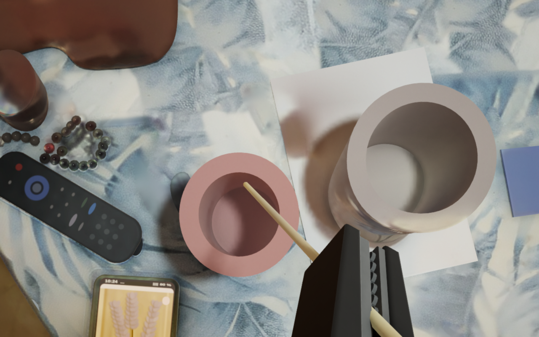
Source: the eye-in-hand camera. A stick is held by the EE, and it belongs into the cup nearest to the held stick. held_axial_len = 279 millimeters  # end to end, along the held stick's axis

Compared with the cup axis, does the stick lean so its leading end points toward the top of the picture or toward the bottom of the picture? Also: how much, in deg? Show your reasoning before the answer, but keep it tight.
Leading end at (245,184)
50 mm back along its center line: (256,195)
If it were straight, that would be at (241,177)
The difference has a component of 18.1 px toward the bottom of the picture
At about 1.86 px/mm, that's 18.1 / 1.86 = 9.7 mm
Its tail end leans asin(9.7 / 50) = 11° that way, so its leading end points toward the top of the picture
Final answer: 11 deg up

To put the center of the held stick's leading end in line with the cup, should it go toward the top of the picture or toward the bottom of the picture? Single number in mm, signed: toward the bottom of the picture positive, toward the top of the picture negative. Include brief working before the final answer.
Leading end at (245,184), cup at (239,214)
Gap along the axis ≈ 21.9 mm
Pushed straight in, it lands at (247,187)
Its miss has a component of 27.1 px toward the top of the picture
Scale that way ≈ 1.54 px/mm
Offset = 27.1 / 1.54 = 17.6 mm
Final answer: 17.6

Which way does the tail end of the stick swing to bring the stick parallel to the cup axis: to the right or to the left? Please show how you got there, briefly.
Leading end at (245,184)
50 mm back along its center line: (256,195)
If it were straight, that would be at (241,177)
The difference has a component of 14.6 px to the right
At about 1.86 px/mm, that's 14.6 / 1.86 = 7.8 mm
Its tail end leans asin(7.8 / 50) = 9° that way, so its leading end points to the left
Final answer: Left
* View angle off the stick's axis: 10 deg
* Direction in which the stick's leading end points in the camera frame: [-0.15, -0.10, 0.98]
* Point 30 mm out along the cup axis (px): (236,212)
